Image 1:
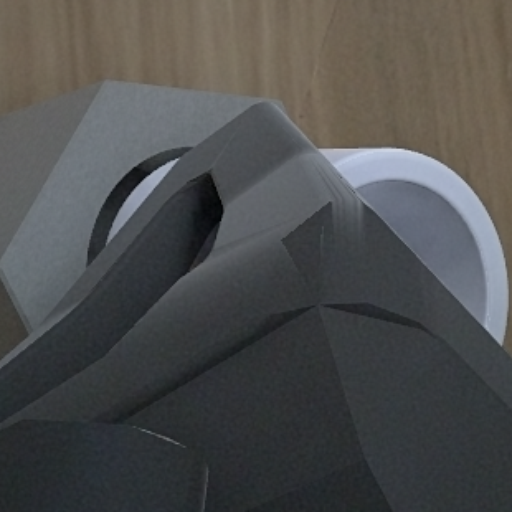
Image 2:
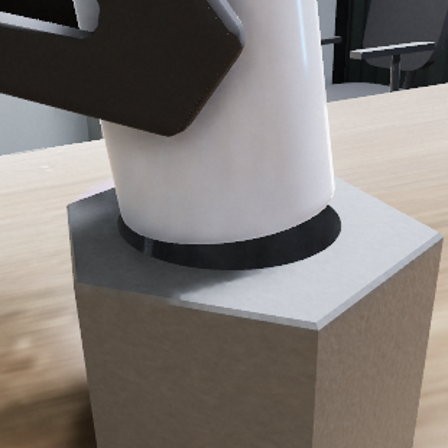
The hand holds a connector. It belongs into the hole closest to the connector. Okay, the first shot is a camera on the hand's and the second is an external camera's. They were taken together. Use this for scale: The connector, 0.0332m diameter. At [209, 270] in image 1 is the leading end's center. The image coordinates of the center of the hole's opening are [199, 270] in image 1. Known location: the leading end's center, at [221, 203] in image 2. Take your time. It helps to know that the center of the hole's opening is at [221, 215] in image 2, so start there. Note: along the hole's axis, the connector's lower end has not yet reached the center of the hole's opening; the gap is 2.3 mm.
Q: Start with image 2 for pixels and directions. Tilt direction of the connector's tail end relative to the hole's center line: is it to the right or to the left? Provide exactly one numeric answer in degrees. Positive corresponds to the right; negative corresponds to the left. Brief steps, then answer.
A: Leading end at [221, 203]
10 mm back along its center line: [211, 145]
If it were straight, that would be at [219, 145]
The difference has a component of 8.1 px to the left
At about 6.53 px/mm, that's 8.1 / 6.53 = 1.2 mm
Its tail end leans asin(1.2 / 10) = 7° that way, so its leading end points to the right
Answer: -7
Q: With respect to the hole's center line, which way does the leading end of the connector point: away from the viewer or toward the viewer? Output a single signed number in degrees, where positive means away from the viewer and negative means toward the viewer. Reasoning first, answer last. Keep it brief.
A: If it were straight, the connector would be seen about 67° from end-on
It's seen about 69° from end-on
Its tail end leans 69 - 67 = 2° away from the viewer, so its leading end points toward the viewer
Answer: -2
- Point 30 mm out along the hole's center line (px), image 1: [332, 266]
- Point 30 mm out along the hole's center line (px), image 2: [216, 29]
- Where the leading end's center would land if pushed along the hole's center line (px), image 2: [221, 216]
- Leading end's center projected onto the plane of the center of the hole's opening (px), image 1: [200, 270]
